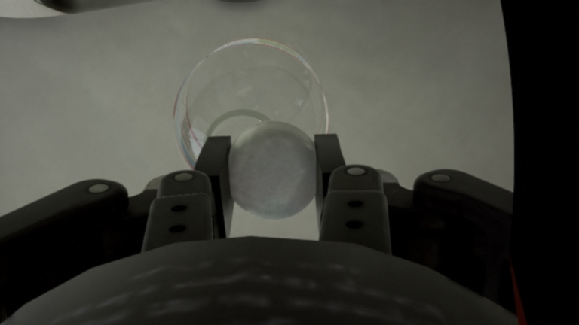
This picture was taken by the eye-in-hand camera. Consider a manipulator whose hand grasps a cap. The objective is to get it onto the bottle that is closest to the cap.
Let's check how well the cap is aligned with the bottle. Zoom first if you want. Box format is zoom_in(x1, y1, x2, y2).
zoom_in(160, 50, 410, 300)
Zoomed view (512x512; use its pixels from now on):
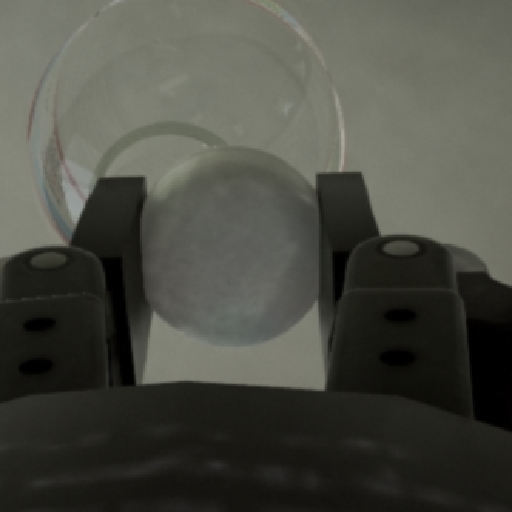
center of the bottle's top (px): [167, 220]
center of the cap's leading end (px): [232, 236]
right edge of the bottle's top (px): [238, 220]
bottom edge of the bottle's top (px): [168, 288]
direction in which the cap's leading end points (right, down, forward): [0.00, -0.28, 0.96]
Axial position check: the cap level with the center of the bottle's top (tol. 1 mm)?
no
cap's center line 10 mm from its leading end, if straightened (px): [231, 255]
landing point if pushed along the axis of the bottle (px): [234, 217]
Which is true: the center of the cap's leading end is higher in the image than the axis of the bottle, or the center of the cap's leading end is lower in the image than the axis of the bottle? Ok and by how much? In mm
higher, 0.5 mm
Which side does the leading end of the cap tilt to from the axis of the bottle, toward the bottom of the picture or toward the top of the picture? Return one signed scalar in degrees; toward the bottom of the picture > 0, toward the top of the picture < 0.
-1
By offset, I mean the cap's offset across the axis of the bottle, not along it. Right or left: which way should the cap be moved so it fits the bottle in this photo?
left
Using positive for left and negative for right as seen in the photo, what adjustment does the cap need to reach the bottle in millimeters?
+10.7 mm
